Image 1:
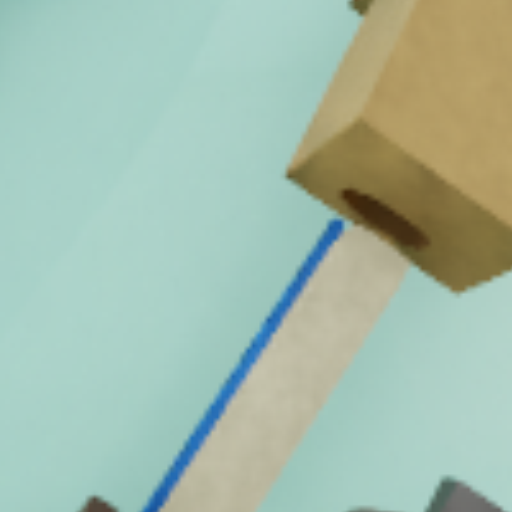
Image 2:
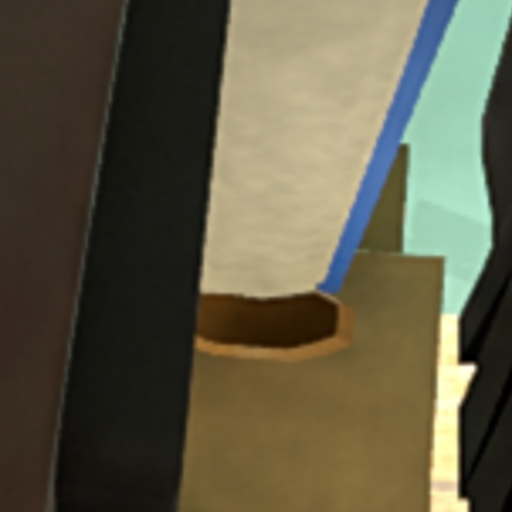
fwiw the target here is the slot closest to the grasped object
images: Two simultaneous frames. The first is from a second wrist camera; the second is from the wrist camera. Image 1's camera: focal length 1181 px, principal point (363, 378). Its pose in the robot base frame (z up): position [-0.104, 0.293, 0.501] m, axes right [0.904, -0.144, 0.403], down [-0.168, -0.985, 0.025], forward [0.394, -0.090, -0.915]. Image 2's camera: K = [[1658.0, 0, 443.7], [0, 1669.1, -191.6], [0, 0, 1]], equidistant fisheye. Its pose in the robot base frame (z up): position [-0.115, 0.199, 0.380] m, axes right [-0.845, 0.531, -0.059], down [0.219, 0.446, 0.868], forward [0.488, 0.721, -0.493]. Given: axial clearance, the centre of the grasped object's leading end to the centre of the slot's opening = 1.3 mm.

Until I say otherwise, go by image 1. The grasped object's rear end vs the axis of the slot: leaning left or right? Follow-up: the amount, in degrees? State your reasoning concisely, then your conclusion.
Leading end at (375, 238)
30 mm back along its center line: (257, 419)
If it were straight, that would be at (290, 423)
The difference has a component of 31.6 px left
At about 7.57 px/mm, that's 31.6 / 7.57 = 4.2 mm
Its rear end leans asin(4.2 / 30) = 8° that way, so its leading end points right
So: Left, 8°

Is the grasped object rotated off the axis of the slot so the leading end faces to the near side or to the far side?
Near side

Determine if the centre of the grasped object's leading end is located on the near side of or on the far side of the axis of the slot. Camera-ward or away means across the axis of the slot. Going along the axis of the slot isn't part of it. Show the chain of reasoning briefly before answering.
Leading end at (375, 238), slot at (385, 219)
Gap along the axis ≈ 1.3 mm
Pushed straight in, it lands at (379, 230)
Its miss has a component of 12.3 px to the far side
Scale that way ≈ 3.62 px/mm
Offset = 12.3 / 3.62 = 3.4 mm
So: Far side
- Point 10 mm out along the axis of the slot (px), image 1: (358, 279)
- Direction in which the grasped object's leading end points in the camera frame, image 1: [0.53, -0.84, 0.12]
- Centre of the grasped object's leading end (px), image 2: (253, 276)
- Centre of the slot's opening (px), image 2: (262, 319)
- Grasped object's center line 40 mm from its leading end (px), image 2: (309, 60)
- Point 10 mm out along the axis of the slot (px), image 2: (264, 322)
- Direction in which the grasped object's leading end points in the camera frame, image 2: [-0.18, 0.55, 0.82]
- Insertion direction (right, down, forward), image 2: [-0.12, 0.28, 0.95]
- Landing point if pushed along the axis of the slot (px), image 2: (253, 276)

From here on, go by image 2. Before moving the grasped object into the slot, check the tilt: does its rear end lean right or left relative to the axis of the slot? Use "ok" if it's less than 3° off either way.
Right

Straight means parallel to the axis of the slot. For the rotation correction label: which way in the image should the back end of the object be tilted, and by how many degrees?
Left, 4°
